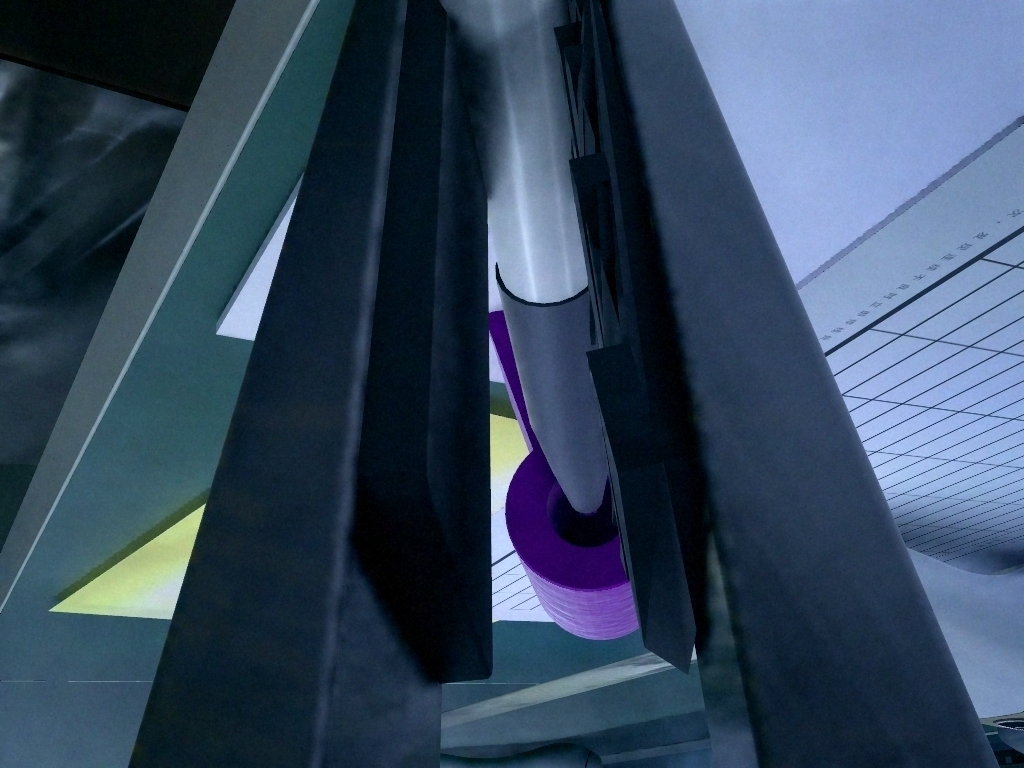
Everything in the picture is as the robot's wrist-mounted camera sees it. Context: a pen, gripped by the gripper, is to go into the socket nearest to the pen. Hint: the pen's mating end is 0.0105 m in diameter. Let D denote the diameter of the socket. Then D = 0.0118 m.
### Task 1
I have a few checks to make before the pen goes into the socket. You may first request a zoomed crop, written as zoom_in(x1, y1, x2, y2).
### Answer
zoom_in(430, 310, 730, 610)
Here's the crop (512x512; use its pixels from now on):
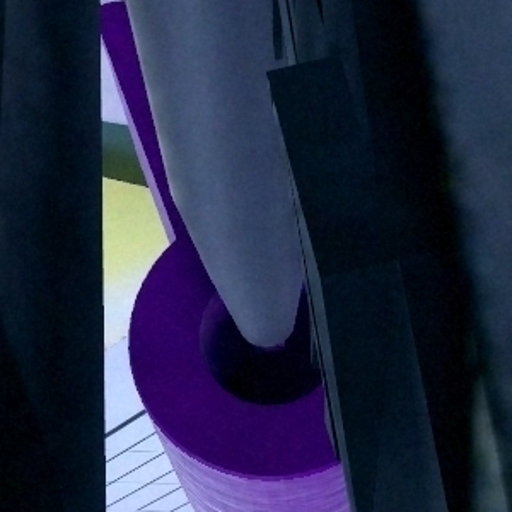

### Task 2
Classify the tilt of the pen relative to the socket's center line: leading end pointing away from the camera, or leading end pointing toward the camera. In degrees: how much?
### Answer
toward, 11°

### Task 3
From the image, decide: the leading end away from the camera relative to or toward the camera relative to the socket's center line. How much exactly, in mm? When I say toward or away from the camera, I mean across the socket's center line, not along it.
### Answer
away, 0.2 mm

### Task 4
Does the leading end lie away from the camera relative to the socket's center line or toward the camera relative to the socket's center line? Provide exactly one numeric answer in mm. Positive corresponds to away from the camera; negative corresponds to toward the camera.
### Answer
0.2
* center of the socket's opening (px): [269, 335]
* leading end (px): [266, 323]
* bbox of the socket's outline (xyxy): [198, 267, 341, 405]
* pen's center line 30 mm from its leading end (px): [232, 112]
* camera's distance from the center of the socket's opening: 14.1 cm
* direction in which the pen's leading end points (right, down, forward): [0.14, 0.57, 0.81]
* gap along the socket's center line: 2.7 mm
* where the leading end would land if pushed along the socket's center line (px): [268, 333]
